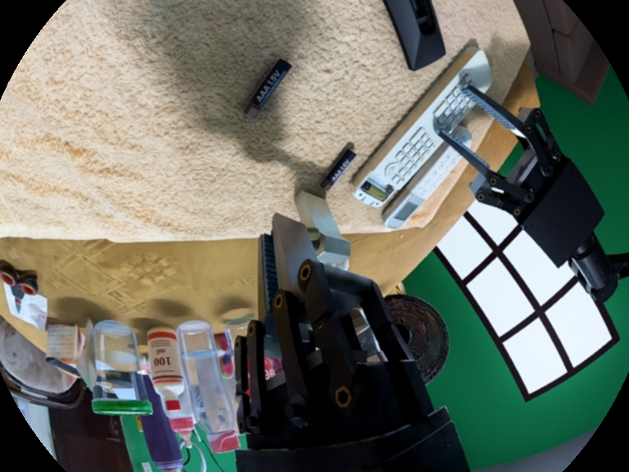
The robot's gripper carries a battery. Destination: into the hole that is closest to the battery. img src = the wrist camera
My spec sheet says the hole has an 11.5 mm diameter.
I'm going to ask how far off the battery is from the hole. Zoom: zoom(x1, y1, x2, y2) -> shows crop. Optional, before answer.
zoom(270, 180, 370, 280)
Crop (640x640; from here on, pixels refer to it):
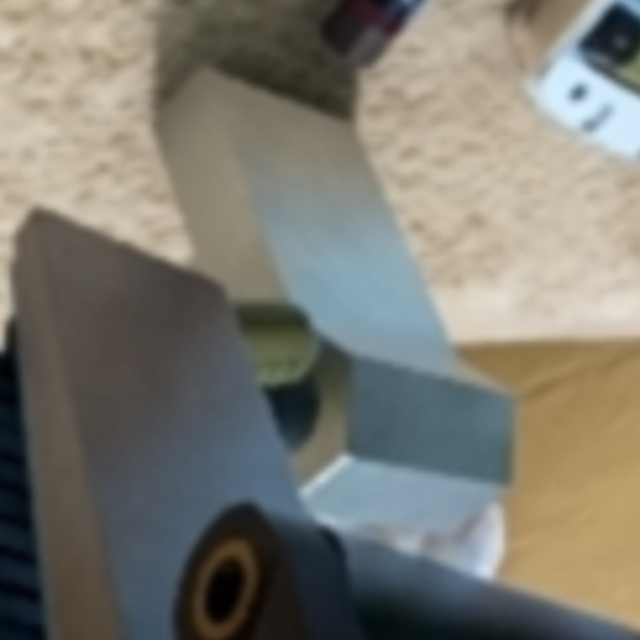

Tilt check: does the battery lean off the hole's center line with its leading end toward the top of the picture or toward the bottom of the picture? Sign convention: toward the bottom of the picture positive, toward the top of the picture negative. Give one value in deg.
-10

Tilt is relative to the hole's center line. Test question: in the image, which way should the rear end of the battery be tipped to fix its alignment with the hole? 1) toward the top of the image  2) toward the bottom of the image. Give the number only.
1

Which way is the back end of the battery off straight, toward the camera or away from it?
Toward the camera, by 11°.
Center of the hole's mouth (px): [286, 411]
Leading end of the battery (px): [285, 341]
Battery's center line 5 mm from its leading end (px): [260, 342]
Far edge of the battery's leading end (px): [253, 335]
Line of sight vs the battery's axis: 37°
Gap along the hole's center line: 3 mm
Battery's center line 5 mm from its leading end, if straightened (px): [256, 334]
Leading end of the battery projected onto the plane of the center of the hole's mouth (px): [300, 345]
